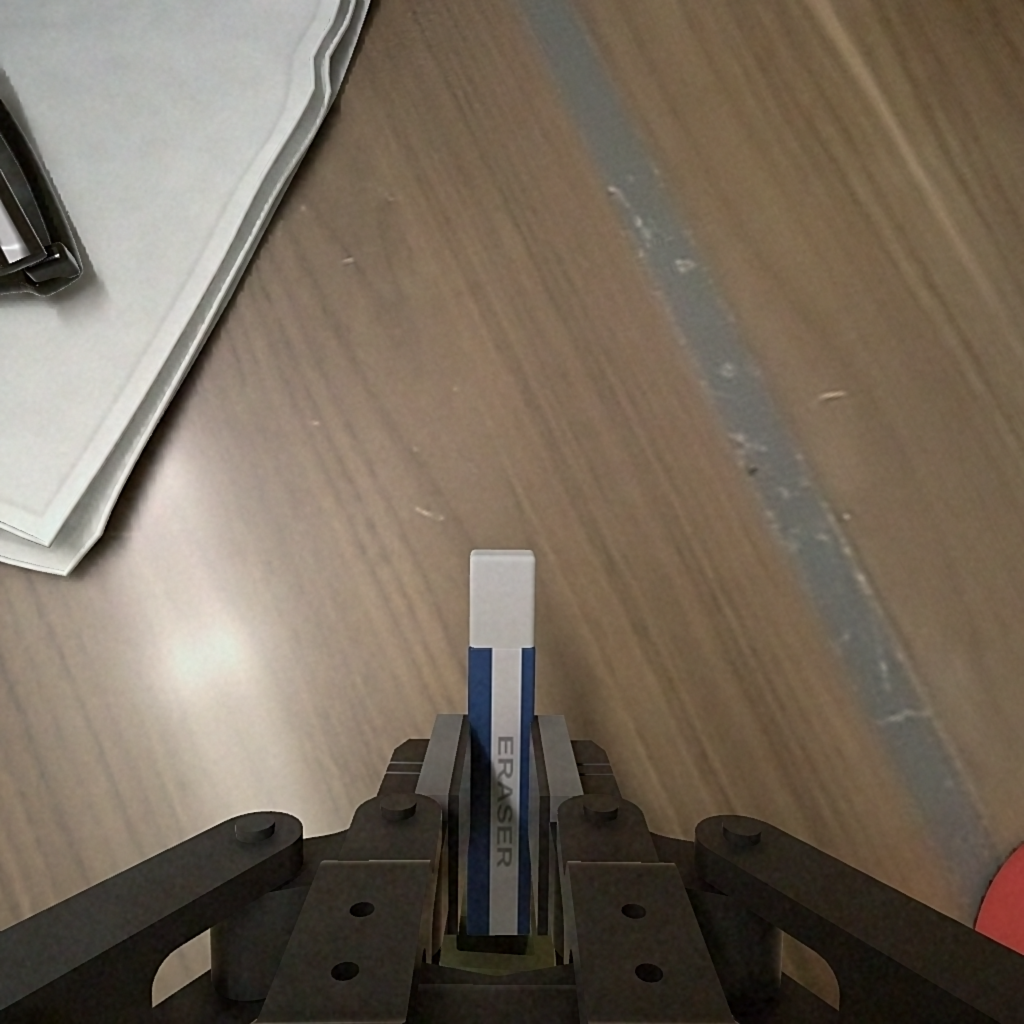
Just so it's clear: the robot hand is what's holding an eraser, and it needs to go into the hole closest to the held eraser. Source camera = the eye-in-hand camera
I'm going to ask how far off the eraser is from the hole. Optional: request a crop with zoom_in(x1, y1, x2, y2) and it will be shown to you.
zoom_in(330, 700, 630, 1000)
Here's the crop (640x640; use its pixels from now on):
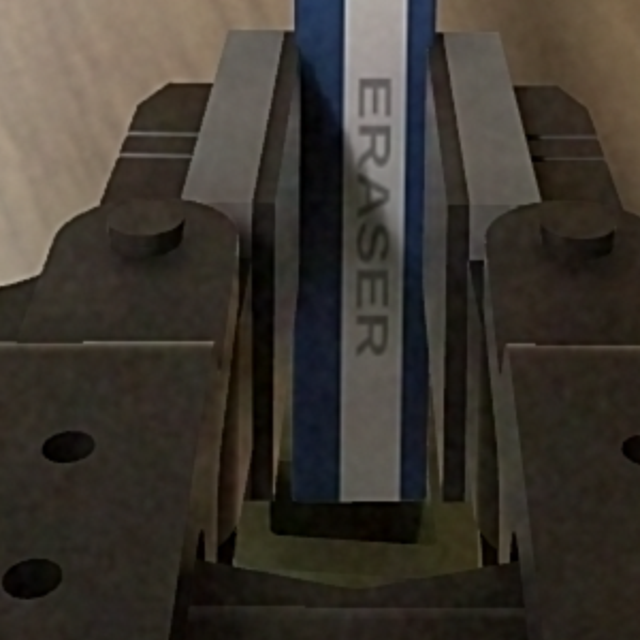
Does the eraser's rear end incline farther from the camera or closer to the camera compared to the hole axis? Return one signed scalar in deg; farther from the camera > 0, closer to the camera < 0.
-0.7
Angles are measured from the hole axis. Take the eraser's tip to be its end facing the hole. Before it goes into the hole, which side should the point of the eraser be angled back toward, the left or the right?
It should be angled back toward the left.
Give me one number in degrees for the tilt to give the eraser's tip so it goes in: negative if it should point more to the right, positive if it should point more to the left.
+6.6°
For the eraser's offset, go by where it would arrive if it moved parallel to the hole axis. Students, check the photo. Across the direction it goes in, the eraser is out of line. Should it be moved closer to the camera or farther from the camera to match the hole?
Farther
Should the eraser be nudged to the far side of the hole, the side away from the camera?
Yes
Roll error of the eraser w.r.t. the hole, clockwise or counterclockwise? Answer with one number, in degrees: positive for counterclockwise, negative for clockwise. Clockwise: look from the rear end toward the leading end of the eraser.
-2.3
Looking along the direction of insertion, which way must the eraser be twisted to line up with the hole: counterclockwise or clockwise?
counterclockwise
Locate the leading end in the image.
(359, 478)
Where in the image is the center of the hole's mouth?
(351, 501)
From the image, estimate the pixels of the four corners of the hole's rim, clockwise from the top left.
(269, 460), (427, 471), (437, 546), (269, 534)
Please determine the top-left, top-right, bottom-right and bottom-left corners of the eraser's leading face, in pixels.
(293, 453), (423, 452), (427, 504), (291, 505)
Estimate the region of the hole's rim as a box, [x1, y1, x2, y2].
[269, 460, 437, 546]
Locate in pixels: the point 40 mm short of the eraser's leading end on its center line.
(364, 68)
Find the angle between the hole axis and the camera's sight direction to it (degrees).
54.0°
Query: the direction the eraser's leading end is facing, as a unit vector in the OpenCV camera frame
[-0.01, 0.99, 0.14]
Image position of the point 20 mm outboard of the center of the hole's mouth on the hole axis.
(378, 305)
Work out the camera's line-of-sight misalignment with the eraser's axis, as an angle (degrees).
54.2°
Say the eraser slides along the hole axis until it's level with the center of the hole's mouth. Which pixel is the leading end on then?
(353, 515)
